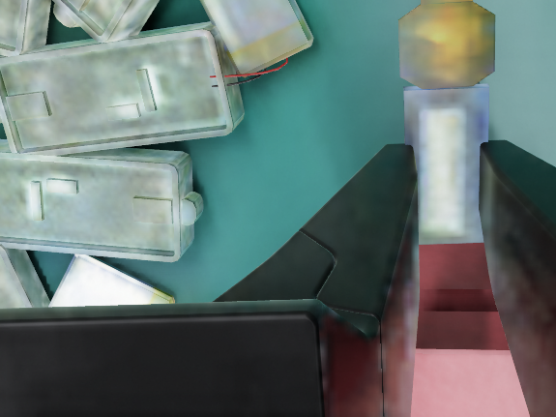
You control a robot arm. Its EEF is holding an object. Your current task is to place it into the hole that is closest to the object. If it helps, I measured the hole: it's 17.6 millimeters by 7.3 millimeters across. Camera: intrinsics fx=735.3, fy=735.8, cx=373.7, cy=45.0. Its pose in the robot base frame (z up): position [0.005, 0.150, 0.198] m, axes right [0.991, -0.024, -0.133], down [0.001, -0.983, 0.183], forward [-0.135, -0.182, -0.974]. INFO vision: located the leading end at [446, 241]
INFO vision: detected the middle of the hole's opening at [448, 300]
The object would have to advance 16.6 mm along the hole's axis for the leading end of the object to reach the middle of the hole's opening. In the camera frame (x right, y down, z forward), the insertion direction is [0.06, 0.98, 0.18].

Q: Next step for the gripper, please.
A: Tilt the object's tail end 10° to the far side, pivoting on its leading end. Turn it 7° clockwise, as seen from its tail end. Move the object 12 mm to the far side. Then slide it straight in.
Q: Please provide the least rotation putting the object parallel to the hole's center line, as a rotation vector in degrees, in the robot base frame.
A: [-10, 0, 2]
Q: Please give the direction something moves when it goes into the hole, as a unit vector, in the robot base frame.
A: [0.03, -1.00, 0.00]
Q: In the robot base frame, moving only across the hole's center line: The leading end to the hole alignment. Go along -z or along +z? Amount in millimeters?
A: -z, 12 mm
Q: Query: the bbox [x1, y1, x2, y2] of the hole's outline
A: [395, 288, 501, 311]
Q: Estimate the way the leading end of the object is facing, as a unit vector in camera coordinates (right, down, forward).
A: [0.04, 0.94, 0.35]
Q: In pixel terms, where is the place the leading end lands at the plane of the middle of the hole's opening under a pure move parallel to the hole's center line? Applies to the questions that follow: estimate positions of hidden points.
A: [450, 341]
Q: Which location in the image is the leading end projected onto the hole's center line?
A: [444, 209]
